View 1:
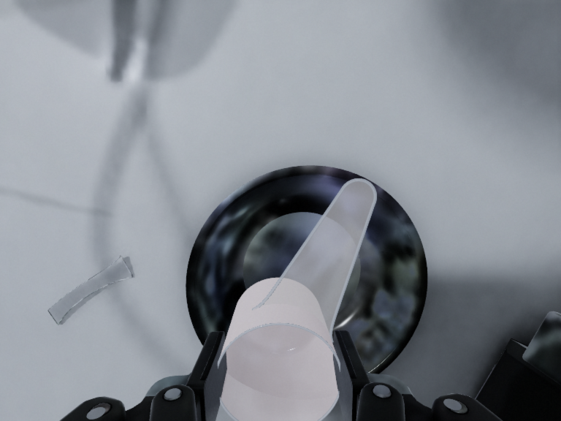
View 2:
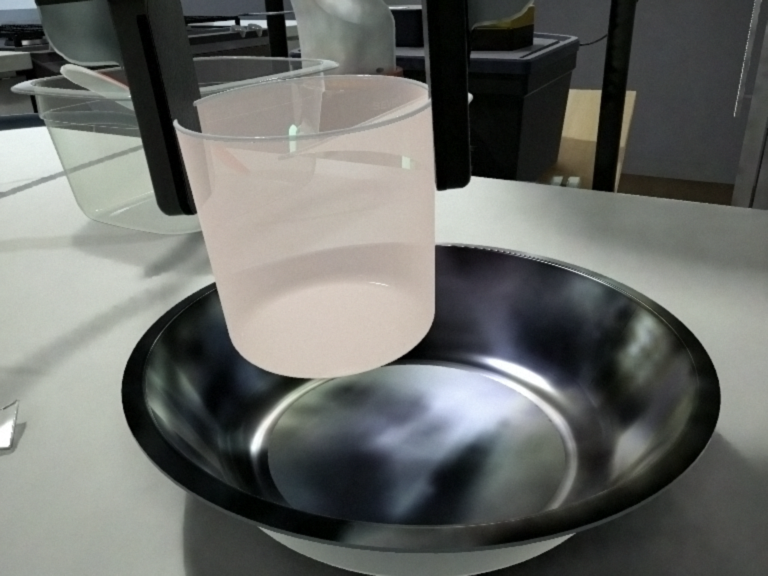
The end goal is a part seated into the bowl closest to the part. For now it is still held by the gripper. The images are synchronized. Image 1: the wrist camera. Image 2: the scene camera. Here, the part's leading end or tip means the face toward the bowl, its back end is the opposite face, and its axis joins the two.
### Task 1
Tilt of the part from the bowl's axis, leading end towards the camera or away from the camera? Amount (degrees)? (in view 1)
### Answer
Towards, 2.9°
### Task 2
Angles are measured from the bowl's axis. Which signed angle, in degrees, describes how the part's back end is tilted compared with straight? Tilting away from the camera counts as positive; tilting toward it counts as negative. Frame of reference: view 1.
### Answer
+2.9°
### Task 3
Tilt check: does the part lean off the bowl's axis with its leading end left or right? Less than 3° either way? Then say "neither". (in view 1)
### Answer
Right
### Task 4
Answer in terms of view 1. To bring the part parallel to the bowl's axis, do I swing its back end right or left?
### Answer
Right
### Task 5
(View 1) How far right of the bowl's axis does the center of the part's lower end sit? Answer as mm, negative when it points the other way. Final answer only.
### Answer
-20
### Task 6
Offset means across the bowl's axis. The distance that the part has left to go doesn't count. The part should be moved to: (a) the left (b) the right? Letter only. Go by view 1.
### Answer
b
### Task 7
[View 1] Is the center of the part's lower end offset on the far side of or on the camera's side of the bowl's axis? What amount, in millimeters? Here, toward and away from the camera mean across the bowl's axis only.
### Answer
Far side, 6 mm
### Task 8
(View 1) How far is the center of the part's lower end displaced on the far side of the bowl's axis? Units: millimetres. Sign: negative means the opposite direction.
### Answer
6
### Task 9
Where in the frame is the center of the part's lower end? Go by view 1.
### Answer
(277, 315)
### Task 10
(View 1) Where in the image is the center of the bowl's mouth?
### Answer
(310, 288)
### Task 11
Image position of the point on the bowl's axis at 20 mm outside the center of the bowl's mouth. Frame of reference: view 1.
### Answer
(316, 303)
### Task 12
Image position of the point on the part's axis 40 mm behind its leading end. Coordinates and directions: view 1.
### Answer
(278, 367)
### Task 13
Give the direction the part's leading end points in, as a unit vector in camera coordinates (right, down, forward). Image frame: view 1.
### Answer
[-0.01, -0.21, 0.98]
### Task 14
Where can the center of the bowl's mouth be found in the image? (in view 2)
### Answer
(415, 336)
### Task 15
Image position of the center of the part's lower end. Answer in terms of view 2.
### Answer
(333, 324)
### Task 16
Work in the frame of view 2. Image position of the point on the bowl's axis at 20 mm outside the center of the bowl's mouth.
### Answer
(414, 258)
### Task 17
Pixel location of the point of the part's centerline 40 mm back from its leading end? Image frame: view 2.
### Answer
(310, 144)
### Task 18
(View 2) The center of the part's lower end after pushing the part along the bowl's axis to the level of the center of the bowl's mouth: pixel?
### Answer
(335, 360)
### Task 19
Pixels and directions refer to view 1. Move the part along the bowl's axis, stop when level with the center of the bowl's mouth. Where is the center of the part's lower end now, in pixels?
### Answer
(276, 308)
